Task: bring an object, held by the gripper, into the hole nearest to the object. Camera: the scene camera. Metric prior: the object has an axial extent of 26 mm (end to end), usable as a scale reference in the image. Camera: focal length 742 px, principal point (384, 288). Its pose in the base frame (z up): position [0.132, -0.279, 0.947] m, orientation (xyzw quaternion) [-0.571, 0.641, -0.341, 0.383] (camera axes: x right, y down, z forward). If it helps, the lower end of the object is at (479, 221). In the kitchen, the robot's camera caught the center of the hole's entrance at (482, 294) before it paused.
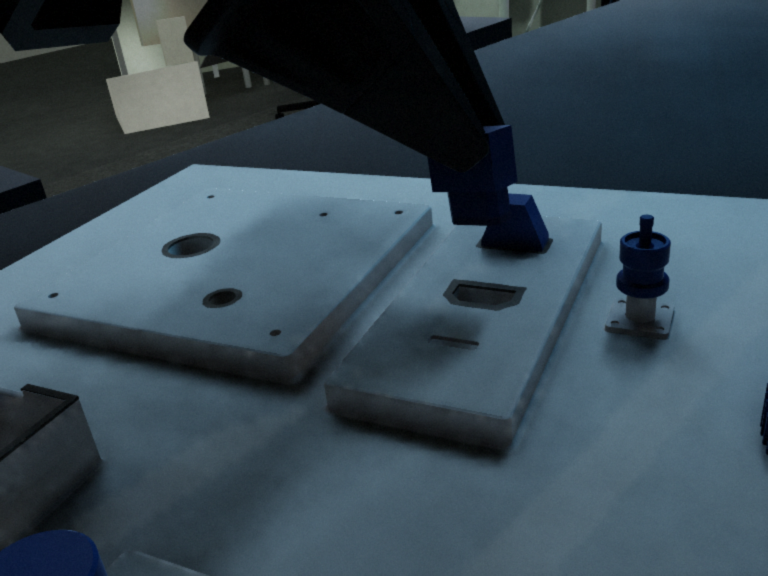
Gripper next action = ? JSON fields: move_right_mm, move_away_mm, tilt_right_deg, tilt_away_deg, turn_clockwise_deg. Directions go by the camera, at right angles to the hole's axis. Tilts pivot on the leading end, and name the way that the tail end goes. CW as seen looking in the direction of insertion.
{"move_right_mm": -0.1, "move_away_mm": -0.1, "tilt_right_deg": 4, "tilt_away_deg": -10, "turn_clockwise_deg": 0}

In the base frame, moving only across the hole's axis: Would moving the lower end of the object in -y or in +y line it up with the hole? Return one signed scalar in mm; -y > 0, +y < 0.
0

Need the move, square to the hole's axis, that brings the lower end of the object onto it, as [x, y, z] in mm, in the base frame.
[-0.1, 0.1, 0.0]

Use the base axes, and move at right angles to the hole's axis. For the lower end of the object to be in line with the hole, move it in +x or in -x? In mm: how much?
0 mm

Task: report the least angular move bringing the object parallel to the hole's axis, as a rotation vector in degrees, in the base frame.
[3, -11, 0]

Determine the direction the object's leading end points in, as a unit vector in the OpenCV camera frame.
[0.16, 0.94, 0.30]

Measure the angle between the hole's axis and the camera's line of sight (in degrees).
60.6

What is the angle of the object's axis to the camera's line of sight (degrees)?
76.3

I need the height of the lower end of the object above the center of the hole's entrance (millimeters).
24

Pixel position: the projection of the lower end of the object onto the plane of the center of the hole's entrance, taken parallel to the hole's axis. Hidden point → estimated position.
(482, 294)

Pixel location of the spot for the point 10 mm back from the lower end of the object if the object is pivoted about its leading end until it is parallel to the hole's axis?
(478, 189)

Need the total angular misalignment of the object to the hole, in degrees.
10.9
